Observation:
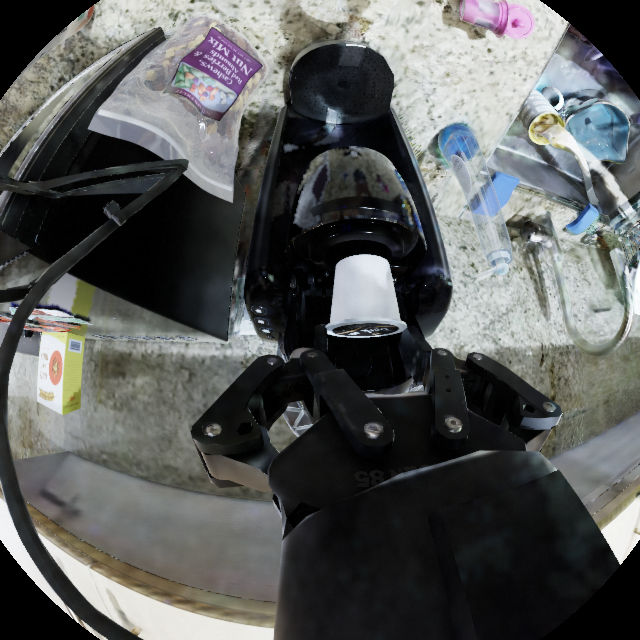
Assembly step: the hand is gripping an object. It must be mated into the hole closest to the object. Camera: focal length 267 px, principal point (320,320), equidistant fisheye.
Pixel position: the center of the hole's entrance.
(356,257)

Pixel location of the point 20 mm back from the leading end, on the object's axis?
(364,295)

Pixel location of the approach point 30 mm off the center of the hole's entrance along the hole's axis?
(359,299)

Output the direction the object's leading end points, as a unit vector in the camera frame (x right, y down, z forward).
[0.00, -0.97, 0.23]

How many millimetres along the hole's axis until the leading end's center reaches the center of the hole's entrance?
6.5 mm

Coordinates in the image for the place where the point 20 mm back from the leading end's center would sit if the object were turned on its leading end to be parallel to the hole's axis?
(364,295)

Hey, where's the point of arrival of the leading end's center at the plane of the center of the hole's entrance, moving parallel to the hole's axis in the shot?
(361,258)
